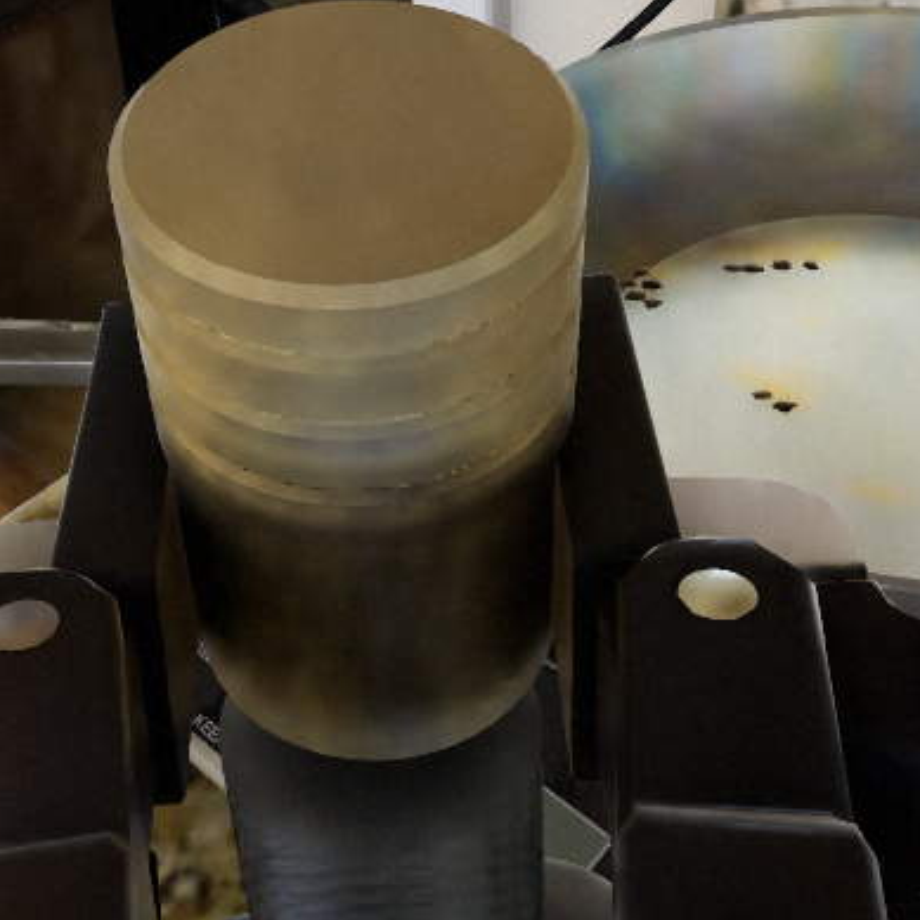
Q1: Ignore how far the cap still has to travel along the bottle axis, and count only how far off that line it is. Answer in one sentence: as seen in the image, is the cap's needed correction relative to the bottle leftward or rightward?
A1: Its needed correction is leftward.
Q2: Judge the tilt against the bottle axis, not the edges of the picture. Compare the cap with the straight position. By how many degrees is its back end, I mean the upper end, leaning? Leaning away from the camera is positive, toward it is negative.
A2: -8°
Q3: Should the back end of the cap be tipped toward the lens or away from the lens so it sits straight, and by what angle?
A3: Away from the lens, 8°
